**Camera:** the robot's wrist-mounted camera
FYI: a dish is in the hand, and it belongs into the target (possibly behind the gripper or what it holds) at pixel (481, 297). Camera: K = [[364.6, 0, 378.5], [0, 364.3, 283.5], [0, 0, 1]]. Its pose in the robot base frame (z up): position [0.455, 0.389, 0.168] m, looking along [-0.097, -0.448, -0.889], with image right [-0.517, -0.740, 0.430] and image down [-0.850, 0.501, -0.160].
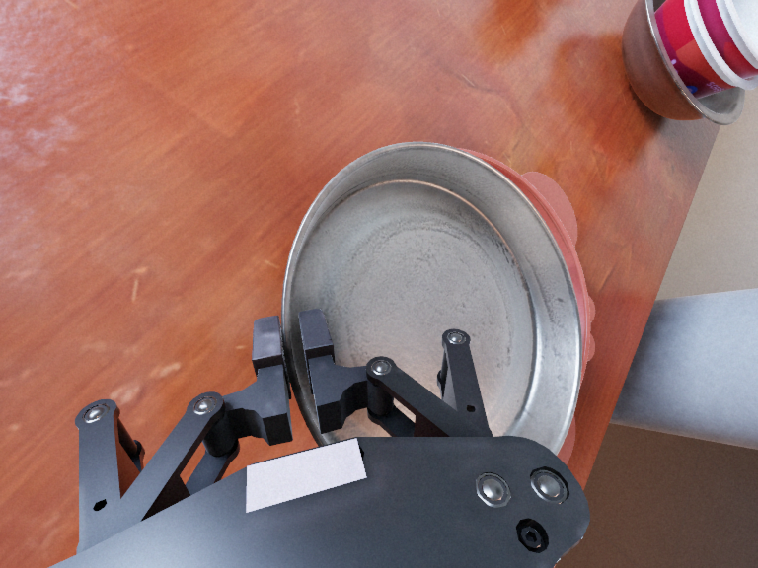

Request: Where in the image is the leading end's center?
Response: (433, 321)
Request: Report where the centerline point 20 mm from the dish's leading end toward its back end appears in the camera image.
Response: (466, 316)
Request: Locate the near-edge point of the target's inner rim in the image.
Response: (337, 318)
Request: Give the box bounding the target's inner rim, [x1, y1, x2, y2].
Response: [336, 152, 584, 462]
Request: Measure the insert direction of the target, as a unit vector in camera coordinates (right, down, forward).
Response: [-0.43, 0.16, 0.89]
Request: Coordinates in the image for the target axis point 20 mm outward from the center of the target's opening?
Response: (512, 291)
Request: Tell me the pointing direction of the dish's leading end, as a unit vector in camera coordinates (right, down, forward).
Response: [-0.48, 0.18, 0.86]
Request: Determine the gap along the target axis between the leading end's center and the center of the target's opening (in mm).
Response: 6.6 mm
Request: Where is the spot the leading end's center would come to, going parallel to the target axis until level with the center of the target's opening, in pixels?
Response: (425, 322)
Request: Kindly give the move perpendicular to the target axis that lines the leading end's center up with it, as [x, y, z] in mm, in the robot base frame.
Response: [-8.0, -34.3, 0.0]
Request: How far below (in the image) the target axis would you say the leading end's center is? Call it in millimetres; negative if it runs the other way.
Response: 7.3
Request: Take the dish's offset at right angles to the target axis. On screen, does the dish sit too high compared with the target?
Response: No
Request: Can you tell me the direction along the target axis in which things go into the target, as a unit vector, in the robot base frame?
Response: [0.00, 0.00, -1.00]
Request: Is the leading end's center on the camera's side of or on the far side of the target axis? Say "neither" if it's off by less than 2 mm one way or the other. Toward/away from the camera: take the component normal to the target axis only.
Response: camera's side
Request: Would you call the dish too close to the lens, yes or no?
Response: Yes
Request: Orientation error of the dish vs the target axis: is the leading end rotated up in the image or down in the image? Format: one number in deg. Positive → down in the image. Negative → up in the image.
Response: 1
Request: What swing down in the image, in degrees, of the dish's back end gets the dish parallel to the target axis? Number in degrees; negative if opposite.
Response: 1
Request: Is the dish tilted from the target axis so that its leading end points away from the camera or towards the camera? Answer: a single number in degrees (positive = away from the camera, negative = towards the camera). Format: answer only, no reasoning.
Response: -4
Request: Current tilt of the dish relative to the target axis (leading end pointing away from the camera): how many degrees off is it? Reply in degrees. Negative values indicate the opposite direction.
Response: -4
